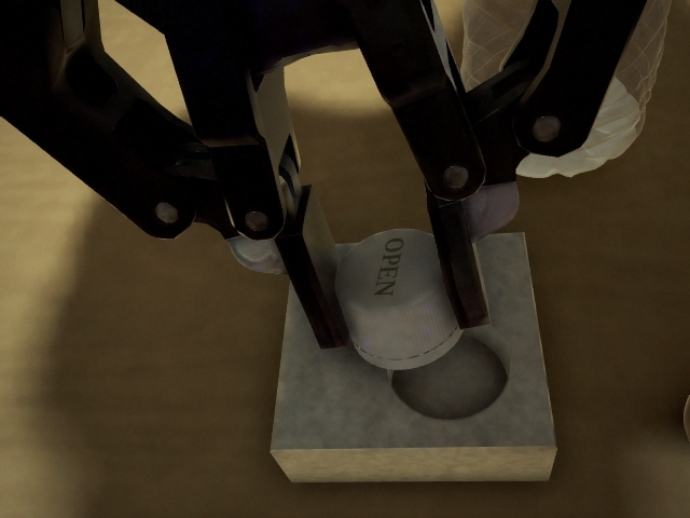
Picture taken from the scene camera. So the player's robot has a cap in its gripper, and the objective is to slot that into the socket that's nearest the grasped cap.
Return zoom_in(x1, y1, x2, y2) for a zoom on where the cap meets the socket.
zoom_in(280, 138, 660, 518)
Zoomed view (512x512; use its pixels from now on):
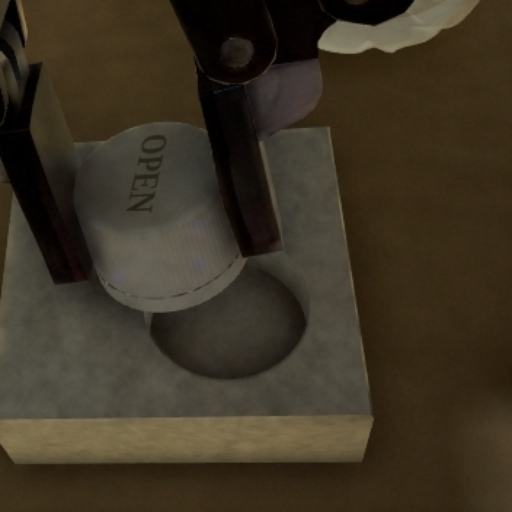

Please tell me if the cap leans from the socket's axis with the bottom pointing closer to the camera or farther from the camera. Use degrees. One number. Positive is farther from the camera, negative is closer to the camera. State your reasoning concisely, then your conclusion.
Bottom at (172, 249)
20 mm back along its center line: (148, 177)
If it were straight, that would be at (163, 192)
The difference has a component of 18.2 px farther from the camera
At about 4.48 px/mm, that's 18.2 / 4.48 = 4.1 mm
Its rear end leans asin(4.1 / 20) = 12° that way, so its bottom points closer to the camera
=> -12

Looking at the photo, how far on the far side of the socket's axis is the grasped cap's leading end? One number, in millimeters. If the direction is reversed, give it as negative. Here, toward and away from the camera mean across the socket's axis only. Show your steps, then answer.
Bottom at (172, 249), socket at (225, 301)
Gap along the axis ≈ 4.0 mm
Pushed straight in, it lands at (174, 259)
Its miss has a component of 47.0 px farther from the camera
Scale that way ≈ 4.47 px/mm
Offset = 47.0 / 4.47 = 10.5 mm
=> +10.5

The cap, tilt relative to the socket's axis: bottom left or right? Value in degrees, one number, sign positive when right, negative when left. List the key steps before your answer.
Bottom at (172, 249)
20 mm back along its center line: (148, 177)
If it were straight, that would be at (163, 192)
The difference has a component of 13.6 px left
At about 5.51 px/mm, that's 13.6 / 5.51 = 2.5 mm
Its rear end leans asin(2.5 / 20) = 7° that way, so its bottom points right
=> +7

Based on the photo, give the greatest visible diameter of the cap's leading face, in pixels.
157 px

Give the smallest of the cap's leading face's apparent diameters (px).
114 px

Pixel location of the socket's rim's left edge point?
(143, 309)

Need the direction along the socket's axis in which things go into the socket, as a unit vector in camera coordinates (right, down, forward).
[0.16, 0.59, 0.79]

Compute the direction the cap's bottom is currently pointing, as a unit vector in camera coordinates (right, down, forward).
[0.28, 0.72, 0.63]
